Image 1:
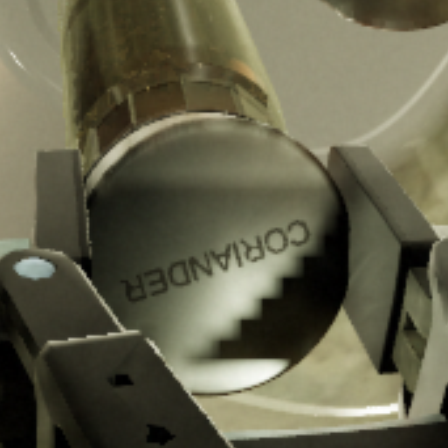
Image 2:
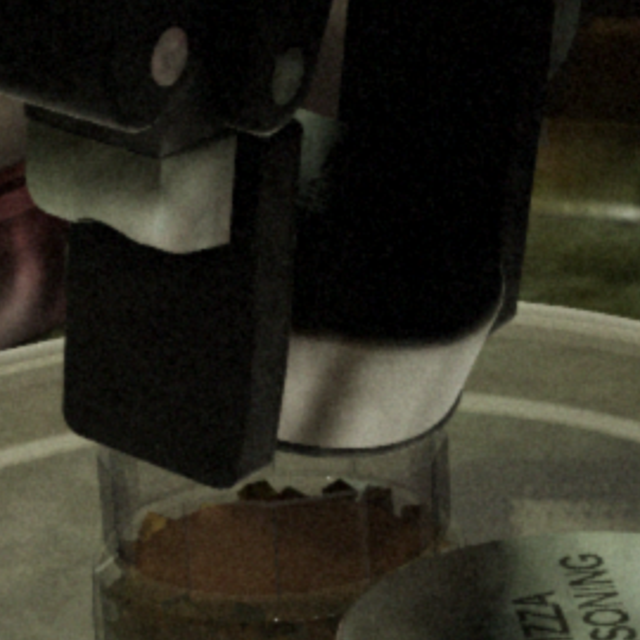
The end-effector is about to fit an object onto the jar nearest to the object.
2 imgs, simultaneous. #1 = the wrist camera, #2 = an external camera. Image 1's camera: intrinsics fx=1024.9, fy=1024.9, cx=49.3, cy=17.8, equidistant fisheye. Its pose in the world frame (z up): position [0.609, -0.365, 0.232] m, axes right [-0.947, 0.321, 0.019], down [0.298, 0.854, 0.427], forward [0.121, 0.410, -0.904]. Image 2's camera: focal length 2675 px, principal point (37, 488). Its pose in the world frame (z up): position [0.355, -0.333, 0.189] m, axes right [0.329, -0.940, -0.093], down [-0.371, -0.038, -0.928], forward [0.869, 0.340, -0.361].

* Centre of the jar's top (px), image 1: (189, 197)
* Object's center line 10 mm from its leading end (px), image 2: (295, 248)
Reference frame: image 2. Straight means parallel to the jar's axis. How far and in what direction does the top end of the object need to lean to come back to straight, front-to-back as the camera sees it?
18° away from the camera
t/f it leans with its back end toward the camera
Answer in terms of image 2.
true
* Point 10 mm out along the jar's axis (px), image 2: (265, 353)
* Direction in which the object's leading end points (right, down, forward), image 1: [-0.02, 0.06, 1.00]
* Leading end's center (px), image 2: (262, 323)
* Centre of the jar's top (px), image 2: (271, 440)
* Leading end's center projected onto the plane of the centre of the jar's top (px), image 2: (270, 440)
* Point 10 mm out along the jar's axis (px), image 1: (197, 232)
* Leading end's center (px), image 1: (200, 245)
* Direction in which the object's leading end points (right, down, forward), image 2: [-0.29, 0.74, 0.61]
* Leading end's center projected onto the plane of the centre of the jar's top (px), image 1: (189, 198)
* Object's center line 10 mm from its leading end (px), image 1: (211, 255)
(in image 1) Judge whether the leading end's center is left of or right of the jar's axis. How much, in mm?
0 mm
